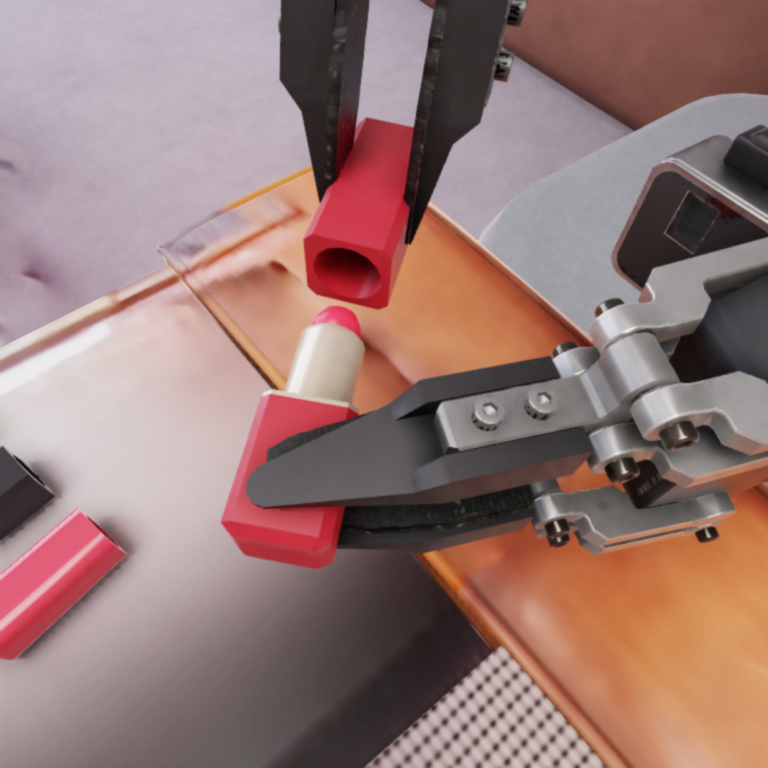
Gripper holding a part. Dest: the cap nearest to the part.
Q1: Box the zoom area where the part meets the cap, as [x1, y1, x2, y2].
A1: [110, 210, 440, 540]
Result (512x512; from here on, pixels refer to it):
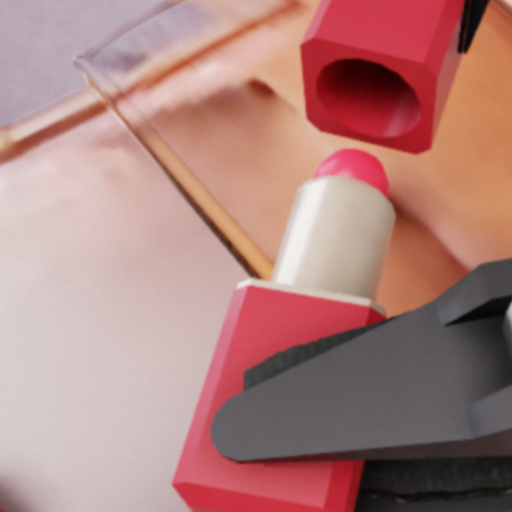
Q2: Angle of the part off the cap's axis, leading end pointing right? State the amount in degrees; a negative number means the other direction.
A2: -5
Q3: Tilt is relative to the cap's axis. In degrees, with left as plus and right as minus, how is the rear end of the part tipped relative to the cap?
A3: -5°
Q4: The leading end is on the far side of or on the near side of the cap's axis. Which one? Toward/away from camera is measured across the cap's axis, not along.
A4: far side
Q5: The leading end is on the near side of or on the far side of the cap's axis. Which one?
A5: far side
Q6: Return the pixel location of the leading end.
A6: (358, 158)
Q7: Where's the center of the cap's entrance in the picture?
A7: (368, 99)
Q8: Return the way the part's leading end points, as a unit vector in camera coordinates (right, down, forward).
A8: [0.17, -0.85, 0.50]
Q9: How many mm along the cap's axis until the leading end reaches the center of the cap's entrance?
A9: 4.3 mm
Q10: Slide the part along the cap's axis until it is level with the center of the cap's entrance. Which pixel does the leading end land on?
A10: (366, 138)
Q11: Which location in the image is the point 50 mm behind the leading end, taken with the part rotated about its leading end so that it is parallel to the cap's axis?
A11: (244, 452)
